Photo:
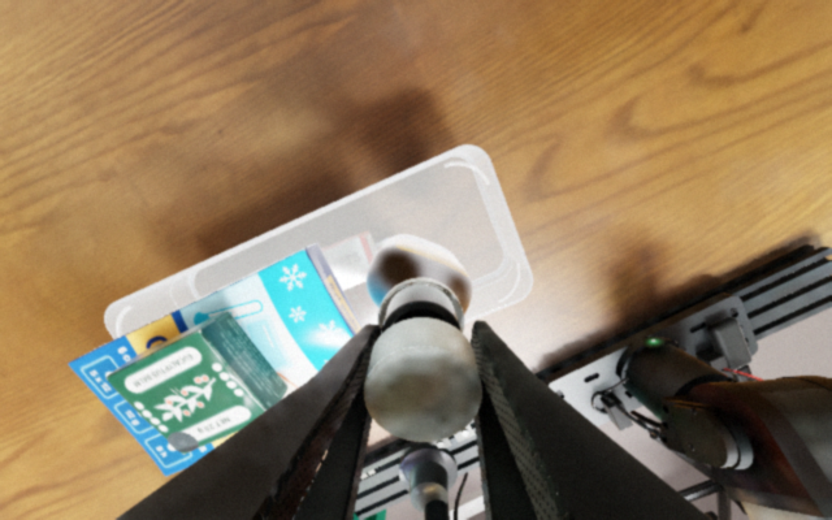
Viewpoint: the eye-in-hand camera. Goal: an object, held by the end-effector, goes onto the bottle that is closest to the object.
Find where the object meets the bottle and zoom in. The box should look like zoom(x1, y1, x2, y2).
zoom(350, 220, 560, 430)
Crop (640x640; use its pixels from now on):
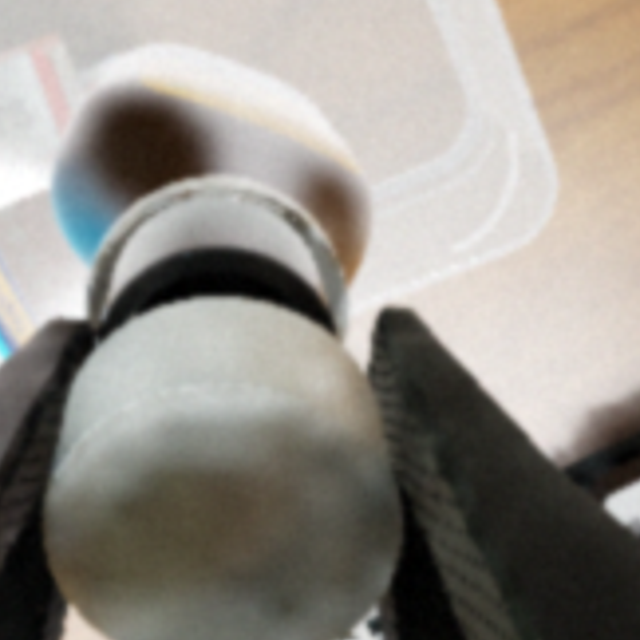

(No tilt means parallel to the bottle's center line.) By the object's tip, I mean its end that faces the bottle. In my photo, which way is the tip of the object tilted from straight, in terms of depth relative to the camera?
Toward the camera

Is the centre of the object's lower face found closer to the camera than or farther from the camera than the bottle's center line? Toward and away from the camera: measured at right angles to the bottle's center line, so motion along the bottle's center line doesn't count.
farther

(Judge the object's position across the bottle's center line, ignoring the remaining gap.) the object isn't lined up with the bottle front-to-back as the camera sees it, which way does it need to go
forward, toward the camera

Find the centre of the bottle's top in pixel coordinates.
x=218, y=364

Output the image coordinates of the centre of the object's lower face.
x=221, y=437

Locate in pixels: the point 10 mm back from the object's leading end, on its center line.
x=221, y=510

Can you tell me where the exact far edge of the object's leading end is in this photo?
x=226, y=563

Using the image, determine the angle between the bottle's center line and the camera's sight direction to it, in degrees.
26

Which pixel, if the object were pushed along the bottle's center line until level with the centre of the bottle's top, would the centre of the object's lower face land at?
x=221, y=415

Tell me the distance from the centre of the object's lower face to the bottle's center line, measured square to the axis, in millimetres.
5.5
